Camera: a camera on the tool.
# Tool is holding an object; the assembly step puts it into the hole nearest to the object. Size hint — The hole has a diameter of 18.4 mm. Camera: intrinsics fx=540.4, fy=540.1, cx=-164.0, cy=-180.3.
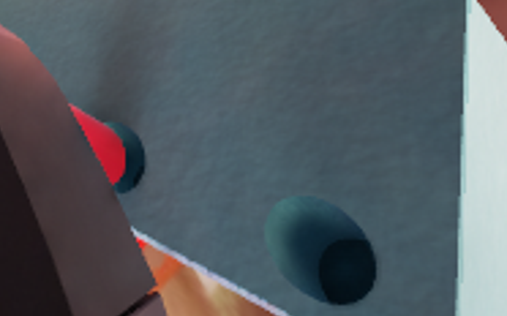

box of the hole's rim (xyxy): [82, 121, 145, 194]
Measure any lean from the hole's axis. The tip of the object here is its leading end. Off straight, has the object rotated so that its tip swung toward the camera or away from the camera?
Away from the camera
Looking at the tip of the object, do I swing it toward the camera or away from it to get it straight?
Toward
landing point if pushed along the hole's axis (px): (103, 159)
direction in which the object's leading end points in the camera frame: [0.69, 0.57, 0.45]
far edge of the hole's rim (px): (85, 137)
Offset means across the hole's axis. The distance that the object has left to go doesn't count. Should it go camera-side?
Yes.
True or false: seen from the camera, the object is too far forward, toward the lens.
False
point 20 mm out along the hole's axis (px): (70, 126)
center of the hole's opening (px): (112, 156)
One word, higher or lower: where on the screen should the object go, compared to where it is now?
higher
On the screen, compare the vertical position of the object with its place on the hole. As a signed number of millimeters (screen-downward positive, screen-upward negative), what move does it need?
-2 mm
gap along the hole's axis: 4 mm
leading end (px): (95, 154)
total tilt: 8°
